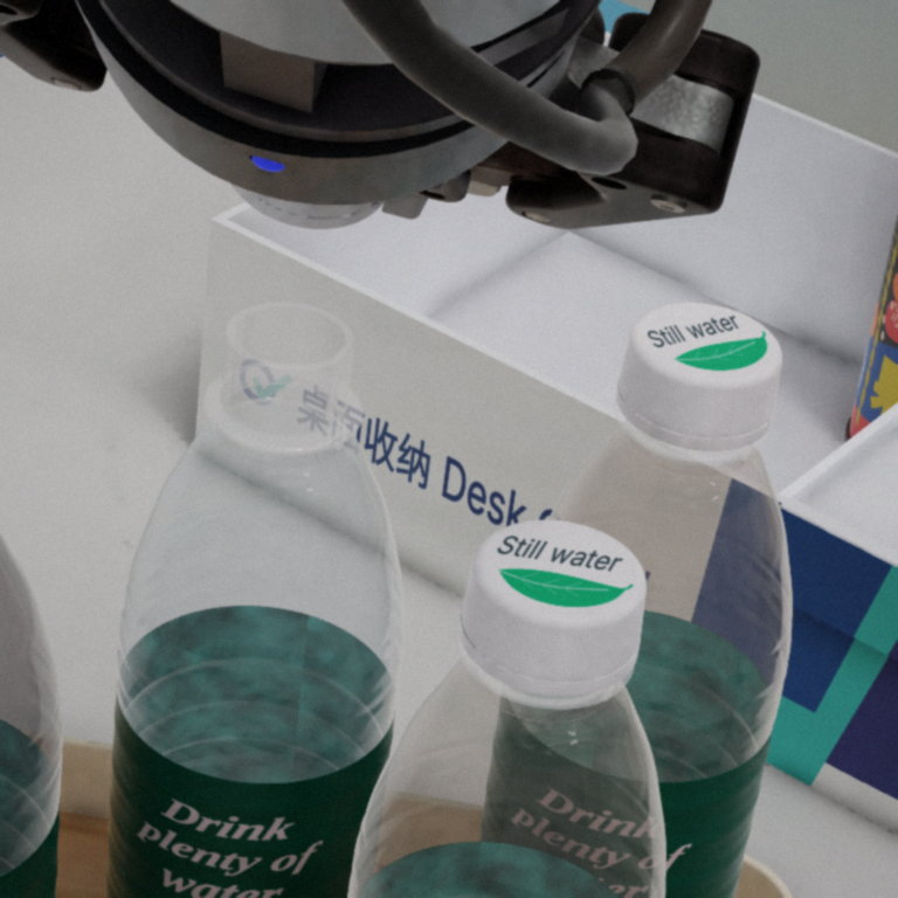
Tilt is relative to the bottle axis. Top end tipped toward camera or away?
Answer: toward
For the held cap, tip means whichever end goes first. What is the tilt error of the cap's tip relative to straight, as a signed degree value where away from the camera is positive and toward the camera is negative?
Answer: +15°
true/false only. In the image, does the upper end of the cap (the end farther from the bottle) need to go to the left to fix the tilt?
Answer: true
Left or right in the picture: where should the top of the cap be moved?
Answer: Left
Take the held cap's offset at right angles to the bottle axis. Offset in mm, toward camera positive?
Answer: -4 mm
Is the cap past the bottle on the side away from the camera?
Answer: Yes
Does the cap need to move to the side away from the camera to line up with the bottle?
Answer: No
